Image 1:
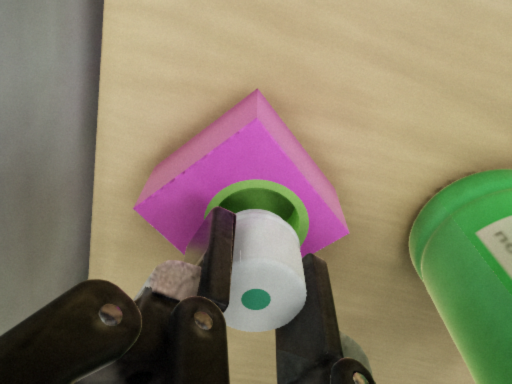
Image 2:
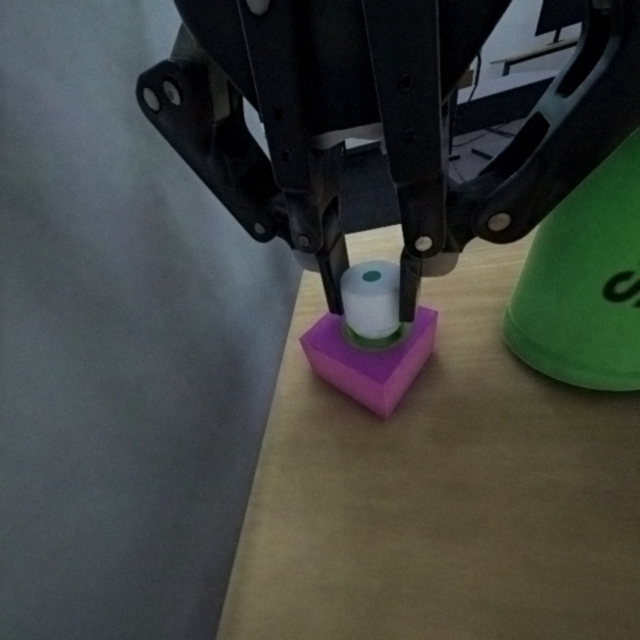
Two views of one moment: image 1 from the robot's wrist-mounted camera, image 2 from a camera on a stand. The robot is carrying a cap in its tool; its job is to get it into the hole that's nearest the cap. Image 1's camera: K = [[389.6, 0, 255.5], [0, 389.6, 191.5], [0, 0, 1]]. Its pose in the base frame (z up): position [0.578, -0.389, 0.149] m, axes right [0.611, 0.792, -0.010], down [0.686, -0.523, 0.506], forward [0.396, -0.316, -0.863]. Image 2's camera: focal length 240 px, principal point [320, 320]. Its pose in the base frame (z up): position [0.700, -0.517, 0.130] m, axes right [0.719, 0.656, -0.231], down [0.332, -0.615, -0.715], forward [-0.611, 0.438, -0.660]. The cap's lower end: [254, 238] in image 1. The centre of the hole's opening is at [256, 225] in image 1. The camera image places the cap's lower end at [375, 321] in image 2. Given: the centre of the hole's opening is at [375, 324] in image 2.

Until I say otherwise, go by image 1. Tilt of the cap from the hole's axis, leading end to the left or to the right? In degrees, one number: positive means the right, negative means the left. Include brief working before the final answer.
Leading end at [254, 238]
20 mm back along its center line: [255, 278]
If it were straight, that would be at [253, 278]
The difference has a component of 1.6 px to the right
At about 3.23 px/mm, that's 1.6 / 3.23 = 0.5 mm
Its tail end leans asin(0.5 / 20) = 1° that way, so its leading end points to the left
=> -1

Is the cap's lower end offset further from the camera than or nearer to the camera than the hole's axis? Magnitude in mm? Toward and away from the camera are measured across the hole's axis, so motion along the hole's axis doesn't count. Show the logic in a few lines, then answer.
Image 1: leading end at [254, 238], hole at [256, 225]
Image 2: leading end at [375, 321], hole at [375, 324]
Let g be the gap along the axis, d the offset away from image 1's camera, and s the offset to the right in image 1
s ≈ -0.5 mm
In image 1 it looks 4.7 mm out along the axis: 0.58 g + 0.82 d = 4.7
In image 2 it looks 1.8 mm out along the axis: 0.71 g - 0.69 d + 0.17 s = 1.8
Solving: g = 4.9 mm, d = 2.3 mm
=> 2.3 mm further
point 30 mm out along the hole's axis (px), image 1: [255, 284]
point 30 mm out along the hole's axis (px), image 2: [370, 279]
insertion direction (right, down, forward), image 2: [0.23, 0.72, 0.66]
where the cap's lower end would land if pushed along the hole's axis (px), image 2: [375, 327]
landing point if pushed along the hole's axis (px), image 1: [254, 230]

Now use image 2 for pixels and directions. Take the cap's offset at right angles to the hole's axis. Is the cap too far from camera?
No

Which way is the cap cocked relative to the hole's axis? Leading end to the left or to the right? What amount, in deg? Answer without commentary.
1° left
